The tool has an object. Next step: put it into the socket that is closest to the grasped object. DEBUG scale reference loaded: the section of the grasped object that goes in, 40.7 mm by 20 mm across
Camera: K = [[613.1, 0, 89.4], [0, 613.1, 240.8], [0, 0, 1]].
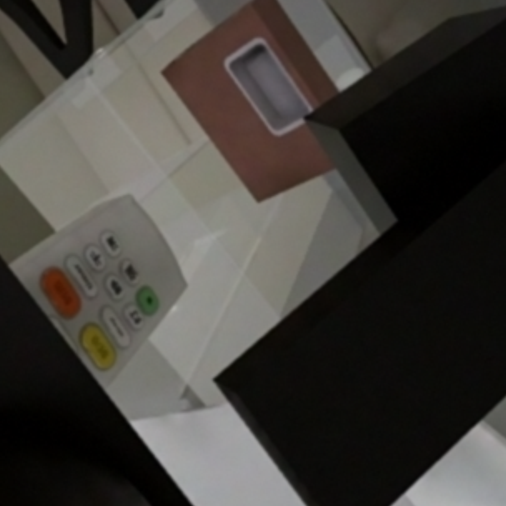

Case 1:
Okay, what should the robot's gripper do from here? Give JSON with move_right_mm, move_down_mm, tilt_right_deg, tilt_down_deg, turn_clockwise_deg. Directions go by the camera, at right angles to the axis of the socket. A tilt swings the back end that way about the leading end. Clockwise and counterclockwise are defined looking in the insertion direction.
{"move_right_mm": 2.1, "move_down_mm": 0.9, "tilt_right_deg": 11, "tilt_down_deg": -5, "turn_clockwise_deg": -5}

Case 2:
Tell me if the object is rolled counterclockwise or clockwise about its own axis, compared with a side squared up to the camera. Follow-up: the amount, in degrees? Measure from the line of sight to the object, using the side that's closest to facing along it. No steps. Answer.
19.2 degrees clockwise

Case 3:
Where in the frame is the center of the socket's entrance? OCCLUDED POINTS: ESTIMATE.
[268, 88]

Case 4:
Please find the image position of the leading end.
[148, 239]

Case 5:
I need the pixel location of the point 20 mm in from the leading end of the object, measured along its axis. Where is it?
[112, 274]

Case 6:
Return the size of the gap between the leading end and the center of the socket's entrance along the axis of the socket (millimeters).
130

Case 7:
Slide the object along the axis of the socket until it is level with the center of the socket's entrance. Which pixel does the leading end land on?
[264, 85]

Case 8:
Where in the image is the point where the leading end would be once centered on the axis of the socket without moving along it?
[154, 243]
